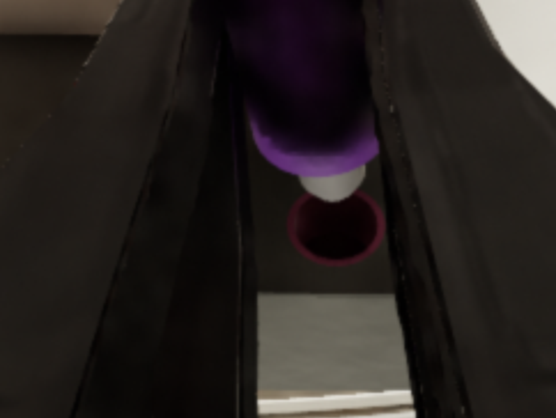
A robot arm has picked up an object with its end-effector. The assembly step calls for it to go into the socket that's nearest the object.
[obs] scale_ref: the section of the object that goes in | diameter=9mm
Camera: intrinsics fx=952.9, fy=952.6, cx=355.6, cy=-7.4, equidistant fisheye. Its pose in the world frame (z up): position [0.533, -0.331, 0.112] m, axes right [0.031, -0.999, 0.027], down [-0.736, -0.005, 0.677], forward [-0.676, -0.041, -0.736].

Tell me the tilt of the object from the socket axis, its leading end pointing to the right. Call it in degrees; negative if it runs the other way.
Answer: 6.5
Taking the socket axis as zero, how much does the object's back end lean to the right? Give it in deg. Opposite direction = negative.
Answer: -6.5
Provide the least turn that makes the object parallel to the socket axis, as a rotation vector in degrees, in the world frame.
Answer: [0, 1, -7]
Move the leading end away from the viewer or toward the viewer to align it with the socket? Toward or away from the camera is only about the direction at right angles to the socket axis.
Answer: toward
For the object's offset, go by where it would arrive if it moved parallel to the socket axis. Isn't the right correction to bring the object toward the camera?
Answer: Yes
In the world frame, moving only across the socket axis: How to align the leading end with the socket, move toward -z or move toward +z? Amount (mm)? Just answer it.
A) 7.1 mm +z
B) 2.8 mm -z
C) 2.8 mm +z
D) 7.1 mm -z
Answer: C
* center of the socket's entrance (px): (336, 224)
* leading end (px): (334, 183)
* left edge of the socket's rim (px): (294, 223)
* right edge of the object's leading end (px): (361, 182)
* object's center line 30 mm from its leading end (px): (308, 32)
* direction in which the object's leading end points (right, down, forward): [0.08, 0.72, 0.69]
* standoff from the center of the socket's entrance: 6.0 mm
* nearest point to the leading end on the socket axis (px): (336, 199)
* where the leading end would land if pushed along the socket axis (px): (333, 208)
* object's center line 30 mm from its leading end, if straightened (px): (338, 28)
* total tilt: 6.6 degrees
